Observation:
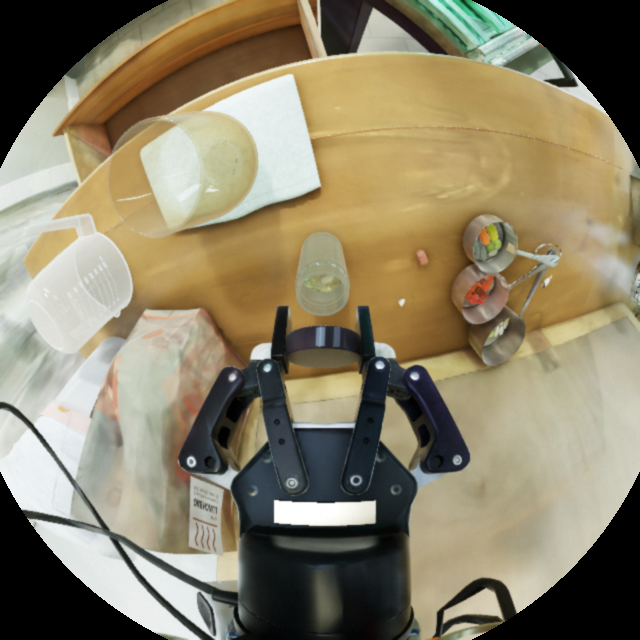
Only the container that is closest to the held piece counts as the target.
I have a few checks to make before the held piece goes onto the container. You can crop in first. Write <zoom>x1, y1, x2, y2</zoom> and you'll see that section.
<zoom>240, 210, 410, 380</zoom>
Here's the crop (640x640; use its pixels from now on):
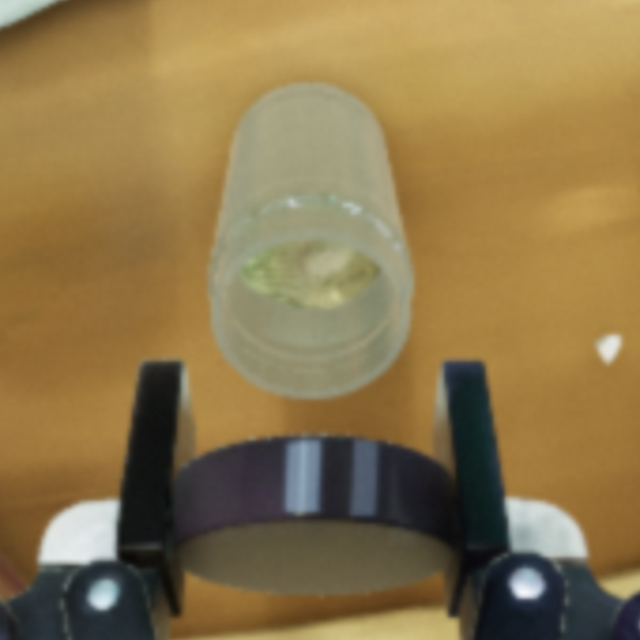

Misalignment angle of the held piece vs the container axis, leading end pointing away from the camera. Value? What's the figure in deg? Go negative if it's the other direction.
-27

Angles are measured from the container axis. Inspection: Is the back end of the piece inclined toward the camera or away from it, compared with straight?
The back end is inclined 27° away from the camera.

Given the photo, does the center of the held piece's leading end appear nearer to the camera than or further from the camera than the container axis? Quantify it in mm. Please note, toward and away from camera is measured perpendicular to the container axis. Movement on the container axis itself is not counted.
further, 4.9 mm

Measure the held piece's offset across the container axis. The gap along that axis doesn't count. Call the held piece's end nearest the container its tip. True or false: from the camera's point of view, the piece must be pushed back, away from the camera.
False

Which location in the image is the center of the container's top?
(310, 318)

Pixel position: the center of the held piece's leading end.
(313, 489)

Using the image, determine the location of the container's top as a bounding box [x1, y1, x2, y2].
[212, 229, 410, 398]

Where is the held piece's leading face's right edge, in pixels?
(452, 488)

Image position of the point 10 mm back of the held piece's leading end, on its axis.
(313, 550)

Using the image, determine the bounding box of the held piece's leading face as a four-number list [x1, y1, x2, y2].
[173, 433, 453, 531]

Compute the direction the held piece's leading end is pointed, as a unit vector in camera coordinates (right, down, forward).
[0.01, -0.91, 0.42]

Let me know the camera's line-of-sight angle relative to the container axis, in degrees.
32 deg

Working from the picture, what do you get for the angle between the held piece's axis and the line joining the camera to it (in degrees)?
70 deg

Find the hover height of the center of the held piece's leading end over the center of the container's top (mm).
42.6 mm

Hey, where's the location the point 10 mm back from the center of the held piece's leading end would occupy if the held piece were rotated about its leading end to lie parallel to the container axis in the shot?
(314, 534)

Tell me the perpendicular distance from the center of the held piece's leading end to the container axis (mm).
4.9 mm
